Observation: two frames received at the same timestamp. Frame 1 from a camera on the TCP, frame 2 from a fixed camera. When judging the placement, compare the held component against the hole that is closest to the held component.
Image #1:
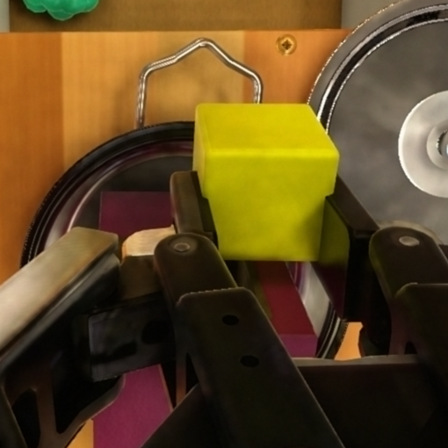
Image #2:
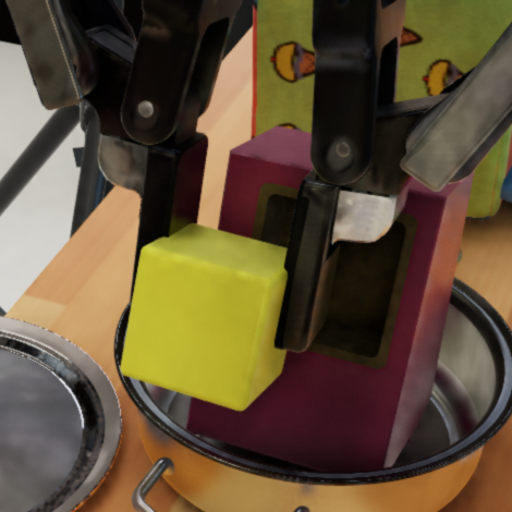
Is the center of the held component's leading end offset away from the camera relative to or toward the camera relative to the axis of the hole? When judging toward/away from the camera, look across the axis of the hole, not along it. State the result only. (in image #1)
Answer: away
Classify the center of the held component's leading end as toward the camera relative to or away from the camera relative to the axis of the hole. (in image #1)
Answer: away
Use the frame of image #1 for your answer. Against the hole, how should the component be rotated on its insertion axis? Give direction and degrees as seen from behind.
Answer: Anticlockwise 1.5°
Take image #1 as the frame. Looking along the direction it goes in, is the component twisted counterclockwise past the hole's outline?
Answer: No.
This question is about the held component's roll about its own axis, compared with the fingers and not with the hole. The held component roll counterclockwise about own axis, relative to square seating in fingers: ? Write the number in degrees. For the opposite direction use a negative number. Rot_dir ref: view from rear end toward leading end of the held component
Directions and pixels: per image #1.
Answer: -1.3
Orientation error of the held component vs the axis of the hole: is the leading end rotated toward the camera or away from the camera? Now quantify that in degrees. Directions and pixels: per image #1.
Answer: away, 2.8 degrees
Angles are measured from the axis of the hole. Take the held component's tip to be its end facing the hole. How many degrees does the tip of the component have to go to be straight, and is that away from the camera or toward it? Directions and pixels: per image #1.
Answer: 2.8°, toward the camera
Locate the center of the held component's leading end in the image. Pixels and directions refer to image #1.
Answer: [251, 229]
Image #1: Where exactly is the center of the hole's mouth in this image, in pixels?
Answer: [186, 274]
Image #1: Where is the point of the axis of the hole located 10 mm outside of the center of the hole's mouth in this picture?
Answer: [188, 240]
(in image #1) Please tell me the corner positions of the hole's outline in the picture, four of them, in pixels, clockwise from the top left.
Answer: [122, 241], [239, 242], [262, 314], [123, 313]
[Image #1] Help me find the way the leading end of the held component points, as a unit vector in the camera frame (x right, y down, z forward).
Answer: [0.01, 0.90, 0.45]
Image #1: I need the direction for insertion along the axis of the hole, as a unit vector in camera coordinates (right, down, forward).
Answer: [-0.01, 0.92, 0.40]
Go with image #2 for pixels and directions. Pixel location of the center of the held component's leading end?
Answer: [235, 298]
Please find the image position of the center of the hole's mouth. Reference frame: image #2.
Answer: [323, 276]
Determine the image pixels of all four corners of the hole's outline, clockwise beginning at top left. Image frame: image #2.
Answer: [268, 192], [407, 224], [377, 359], [246, 324]
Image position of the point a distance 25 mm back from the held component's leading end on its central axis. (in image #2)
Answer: [198, 325]
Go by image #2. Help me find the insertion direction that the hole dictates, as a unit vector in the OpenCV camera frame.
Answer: [0.42, -0.35, 0.84]
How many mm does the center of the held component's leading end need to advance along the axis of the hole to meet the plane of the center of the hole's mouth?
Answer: 9.1 mm
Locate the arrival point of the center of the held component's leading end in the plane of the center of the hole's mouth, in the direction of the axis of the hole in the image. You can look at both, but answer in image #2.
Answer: [248, 287]
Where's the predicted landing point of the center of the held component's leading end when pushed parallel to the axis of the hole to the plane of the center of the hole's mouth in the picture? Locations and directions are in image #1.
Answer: [248, 260]
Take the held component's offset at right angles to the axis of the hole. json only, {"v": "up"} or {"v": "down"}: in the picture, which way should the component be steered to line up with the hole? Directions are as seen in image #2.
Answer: {"v": "up"}
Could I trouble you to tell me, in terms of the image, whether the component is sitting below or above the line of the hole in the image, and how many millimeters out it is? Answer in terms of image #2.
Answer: Below, 4.9 mm
